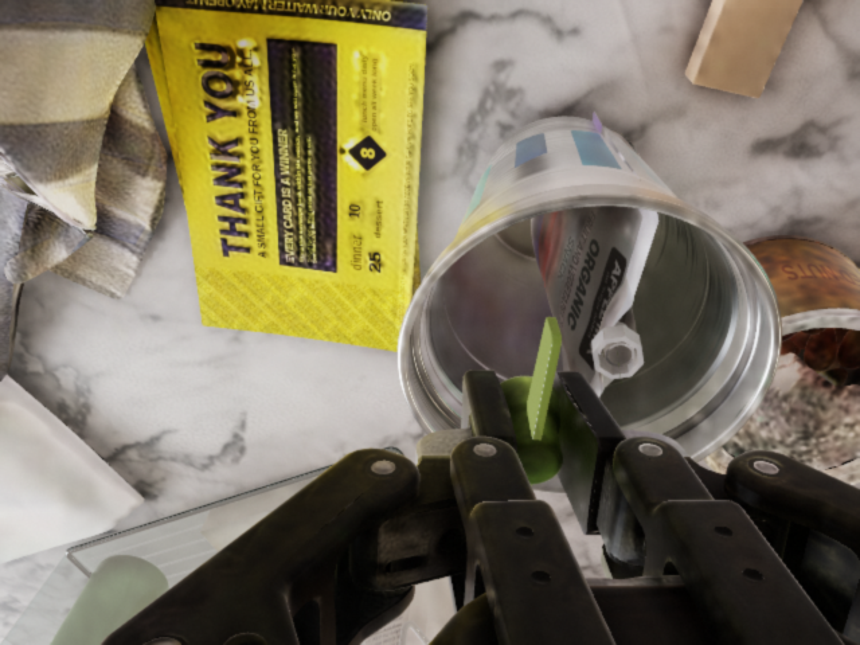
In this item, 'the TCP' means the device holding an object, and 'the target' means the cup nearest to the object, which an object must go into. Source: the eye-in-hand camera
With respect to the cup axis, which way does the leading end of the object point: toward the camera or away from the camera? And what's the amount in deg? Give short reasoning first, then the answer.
If it were straight, the object would be seen about 38° from end-on
It's seen about 40° from end-on
Its tail end leans 40 - 38 = 2° away from the camera, so its leading end points toward the camera
Answer: toward, 2°

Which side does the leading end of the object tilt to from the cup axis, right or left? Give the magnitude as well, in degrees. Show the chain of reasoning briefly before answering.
Leading end at (521, 400)
20 mm back along its center line: (532, 459)
If it were straight, that would be at (521, 458)
The difference has a component of 10.0 px right
At about 4.63 px/mm, that's 10.0 / 4.63 = 2.2 mm
Its tail end leans asin(2.2 / 20) = 6° that way, so its leading end points left
Answer: left, 6°

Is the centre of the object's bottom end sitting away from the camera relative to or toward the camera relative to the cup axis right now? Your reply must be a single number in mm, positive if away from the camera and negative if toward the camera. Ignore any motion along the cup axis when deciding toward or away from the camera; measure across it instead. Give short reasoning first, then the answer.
Leading end at (521, 400), cup at (581, 368)
Gap along the axis ≈ 19.0 mm
Pushed straight in, it lands at (521, 355)
Its miss has a component of 15.7 px toward the camera
Scale that way ≈ 3.09 px/mm
Offset = 15.7 / 3.09 = 5.1 mm
Answer: -5.1

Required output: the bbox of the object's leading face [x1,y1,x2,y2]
[485, 372, 557, 427]

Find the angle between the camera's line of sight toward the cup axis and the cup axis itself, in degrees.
36°
